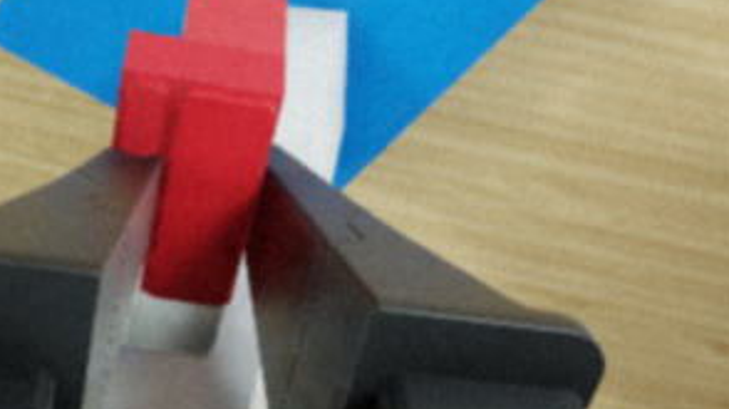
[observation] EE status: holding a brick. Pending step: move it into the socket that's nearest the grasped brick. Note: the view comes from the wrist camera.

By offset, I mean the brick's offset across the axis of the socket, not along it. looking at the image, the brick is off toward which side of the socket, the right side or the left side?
the right side
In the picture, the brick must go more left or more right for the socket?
More left
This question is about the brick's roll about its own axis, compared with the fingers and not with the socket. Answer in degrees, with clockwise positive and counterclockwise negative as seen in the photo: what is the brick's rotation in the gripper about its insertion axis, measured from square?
+2°
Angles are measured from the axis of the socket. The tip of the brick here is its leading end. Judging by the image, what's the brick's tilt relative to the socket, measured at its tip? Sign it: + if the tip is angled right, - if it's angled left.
-12°
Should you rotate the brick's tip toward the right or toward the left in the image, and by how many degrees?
Toward the right, 12°
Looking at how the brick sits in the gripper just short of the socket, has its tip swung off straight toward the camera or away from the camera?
Its tip has swung 2° away from the camera.
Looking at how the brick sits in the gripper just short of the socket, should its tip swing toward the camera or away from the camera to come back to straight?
Its tip should swing 2° toward the camera.
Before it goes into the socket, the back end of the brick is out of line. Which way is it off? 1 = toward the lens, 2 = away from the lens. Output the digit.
1
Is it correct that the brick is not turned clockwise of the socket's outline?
Yes
